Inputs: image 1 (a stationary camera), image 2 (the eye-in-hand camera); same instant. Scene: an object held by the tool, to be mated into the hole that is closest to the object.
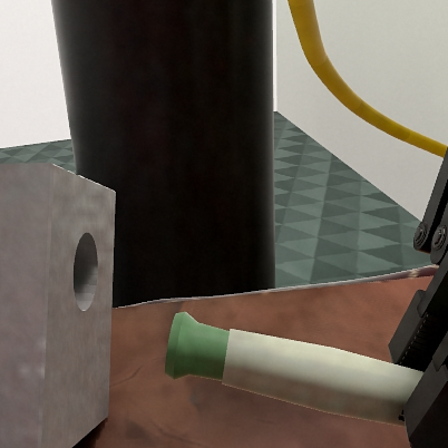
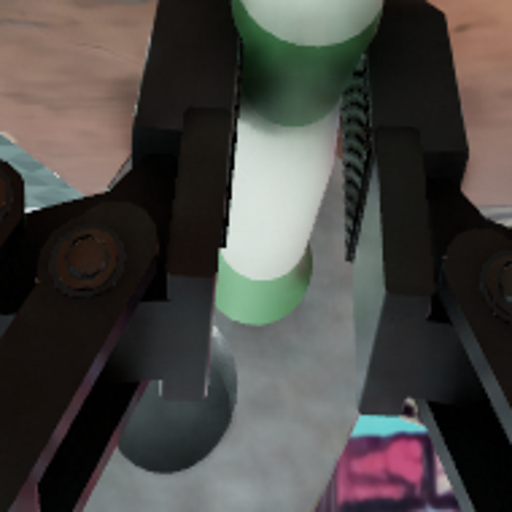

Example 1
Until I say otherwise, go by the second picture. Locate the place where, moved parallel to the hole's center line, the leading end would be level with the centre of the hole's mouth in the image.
(249, 301)
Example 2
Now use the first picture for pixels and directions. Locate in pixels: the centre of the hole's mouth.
(86, 271)
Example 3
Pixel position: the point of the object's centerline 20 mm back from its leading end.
(264, 364)
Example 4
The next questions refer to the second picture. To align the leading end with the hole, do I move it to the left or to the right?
left
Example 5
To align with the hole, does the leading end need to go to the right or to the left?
left
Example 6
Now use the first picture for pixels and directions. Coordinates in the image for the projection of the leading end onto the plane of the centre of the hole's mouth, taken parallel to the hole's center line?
(79, 335)
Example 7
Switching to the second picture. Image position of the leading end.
(255, 267)
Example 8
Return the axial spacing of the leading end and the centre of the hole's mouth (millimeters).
21.7
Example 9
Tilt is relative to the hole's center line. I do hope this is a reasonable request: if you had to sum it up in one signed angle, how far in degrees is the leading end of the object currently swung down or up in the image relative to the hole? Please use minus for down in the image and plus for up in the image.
-9°
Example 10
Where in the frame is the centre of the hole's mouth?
(170, 388)
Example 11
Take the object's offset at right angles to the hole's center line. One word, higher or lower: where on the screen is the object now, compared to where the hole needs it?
higher
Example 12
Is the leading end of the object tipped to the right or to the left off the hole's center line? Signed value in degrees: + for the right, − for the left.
-1
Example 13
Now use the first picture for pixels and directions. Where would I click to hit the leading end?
(171, 343)
